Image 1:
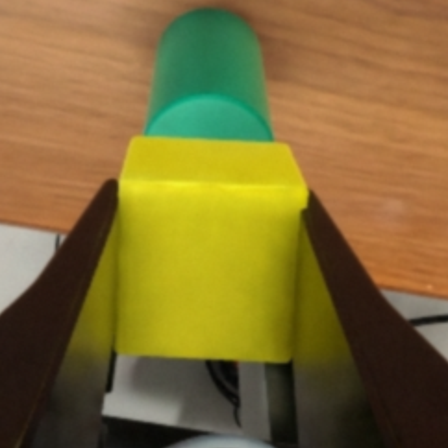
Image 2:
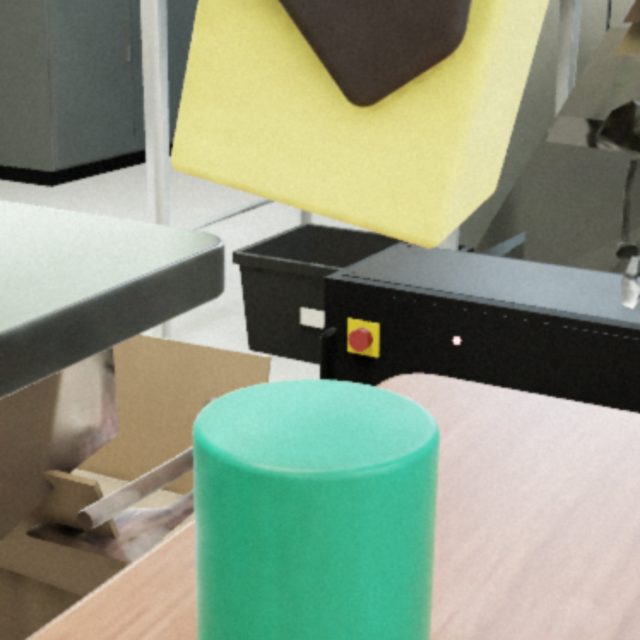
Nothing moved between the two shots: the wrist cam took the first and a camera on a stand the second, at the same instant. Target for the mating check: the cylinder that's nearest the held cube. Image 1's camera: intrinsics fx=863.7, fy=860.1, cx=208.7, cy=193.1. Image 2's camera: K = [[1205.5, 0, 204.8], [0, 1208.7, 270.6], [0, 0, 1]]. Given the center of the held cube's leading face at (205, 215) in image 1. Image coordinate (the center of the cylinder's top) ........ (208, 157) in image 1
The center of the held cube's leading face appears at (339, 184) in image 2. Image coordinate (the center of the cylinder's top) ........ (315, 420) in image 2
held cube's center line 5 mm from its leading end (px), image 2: (348, 142)
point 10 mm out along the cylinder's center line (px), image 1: (207, 179)
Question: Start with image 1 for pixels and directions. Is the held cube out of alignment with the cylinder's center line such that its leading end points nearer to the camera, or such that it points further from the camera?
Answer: further
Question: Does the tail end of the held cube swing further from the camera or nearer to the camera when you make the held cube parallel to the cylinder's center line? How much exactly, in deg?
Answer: further, 12°
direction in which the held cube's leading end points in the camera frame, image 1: [0.00, -0.30, 0.95]
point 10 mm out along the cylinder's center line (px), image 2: (316, 340)
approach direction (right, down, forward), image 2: [0.02, 0.96, 0.27]
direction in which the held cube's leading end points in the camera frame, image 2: [-0.18, 0.92, 0.34]
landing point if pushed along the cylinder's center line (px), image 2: (335, 421)
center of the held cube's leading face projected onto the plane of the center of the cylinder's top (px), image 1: (206, 147)
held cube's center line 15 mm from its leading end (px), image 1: (205, 244)
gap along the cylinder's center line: 28.7 mm
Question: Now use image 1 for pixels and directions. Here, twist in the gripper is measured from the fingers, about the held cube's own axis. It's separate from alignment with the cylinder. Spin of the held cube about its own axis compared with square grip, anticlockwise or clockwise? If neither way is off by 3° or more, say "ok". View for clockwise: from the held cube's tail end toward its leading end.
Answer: ok
